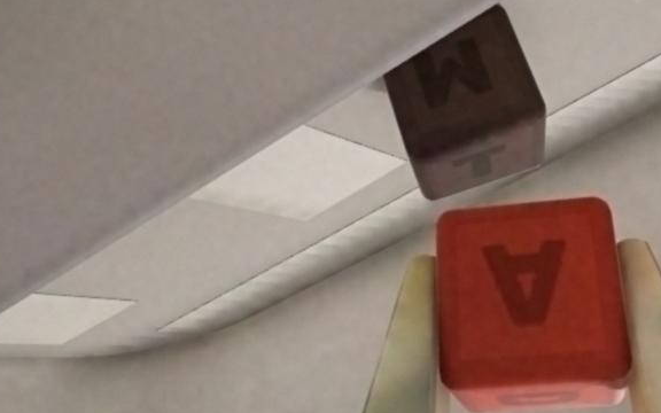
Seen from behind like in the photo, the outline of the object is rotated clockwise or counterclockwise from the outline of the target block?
counterclockwise

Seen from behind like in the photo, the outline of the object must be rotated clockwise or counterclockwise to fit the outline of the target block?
clockwise

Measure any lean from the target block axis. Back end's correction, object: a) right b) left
a

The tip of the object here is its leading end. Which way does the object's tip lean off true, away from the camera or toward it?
Away

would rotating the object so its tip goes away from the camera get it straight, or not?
no

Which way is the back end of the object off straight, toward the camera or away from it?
Toward the camera, by 5°.

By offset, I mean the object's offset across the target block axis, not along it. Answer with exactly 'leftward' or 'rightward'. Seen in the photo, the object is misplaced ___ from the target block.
rightward

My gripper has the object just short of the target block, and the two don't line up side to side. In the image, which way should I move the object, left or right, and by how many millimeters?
Left, 3.8 mm

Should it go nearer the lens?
No

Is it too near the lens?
Yes

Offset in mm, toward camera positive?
17.0 mm

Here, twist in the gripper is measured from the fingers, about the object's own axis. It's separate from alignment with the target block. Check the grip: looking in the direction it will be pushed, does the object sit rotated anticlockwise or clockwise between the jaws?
It sits rotated anticlockwise between the jaws.
